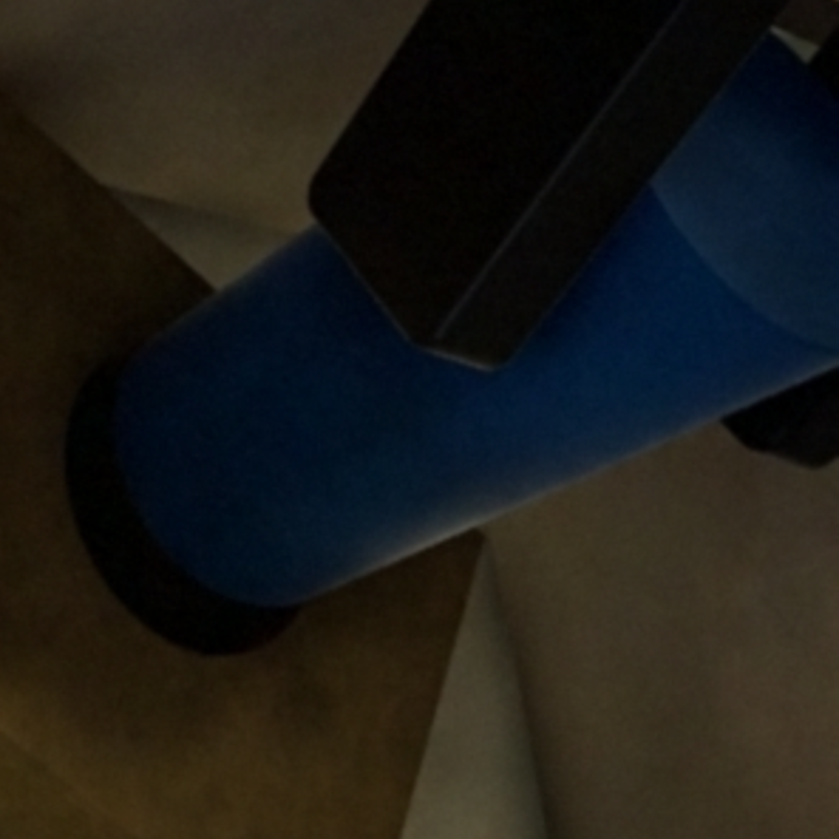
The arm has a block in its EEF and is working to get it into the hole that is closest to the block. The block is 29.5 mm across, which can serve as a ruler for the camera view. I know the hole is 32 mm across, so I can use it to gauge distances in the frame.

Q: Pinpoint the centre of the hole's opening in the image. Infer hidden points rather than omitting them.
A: (196,493)

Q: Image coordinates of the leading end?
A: (238,461)

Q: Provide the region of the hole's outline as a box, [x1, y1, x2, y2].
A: [65, 341, 316, 655]

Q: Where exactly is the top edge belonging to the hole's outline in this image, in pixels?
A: (130,345)

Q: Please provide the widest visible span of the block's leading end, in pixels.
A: 305 px

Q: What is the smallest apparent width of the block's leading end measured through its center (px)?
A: 214 px

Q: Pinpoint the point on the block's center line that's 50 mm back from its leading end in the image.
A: (655,224)

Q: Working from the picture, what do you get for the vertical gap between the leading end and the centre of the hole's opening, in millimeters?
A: 3.7 mm

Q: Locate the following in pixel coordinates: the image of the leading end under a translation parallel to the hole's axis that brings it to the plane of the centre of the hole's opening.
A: (212,472)

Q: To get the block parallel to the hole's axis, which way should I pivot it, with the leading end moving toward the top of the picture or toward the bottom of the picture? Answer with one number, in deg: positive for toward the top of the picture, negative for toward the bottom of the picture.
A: 4

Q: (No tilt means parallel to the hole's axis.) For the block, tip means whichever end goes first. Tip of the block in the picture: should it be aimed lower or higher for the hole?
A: higher

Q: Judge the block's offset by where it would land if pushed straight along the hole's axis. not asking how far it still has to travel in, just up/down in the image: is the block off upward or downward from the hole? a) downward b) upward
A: b

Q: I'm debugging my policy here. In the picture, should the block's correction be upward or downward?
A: Downward

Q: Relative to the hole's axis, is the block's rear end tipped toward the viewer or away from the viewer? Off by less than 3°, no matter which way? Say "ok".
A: ok

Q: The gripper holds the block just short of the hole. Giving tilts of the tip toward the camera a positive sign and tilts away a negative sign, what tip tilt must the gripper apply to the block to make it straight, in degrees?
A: +2°

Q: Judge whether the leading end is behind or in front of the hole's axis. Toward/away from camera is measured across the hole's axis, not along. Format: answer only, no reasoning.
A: behind
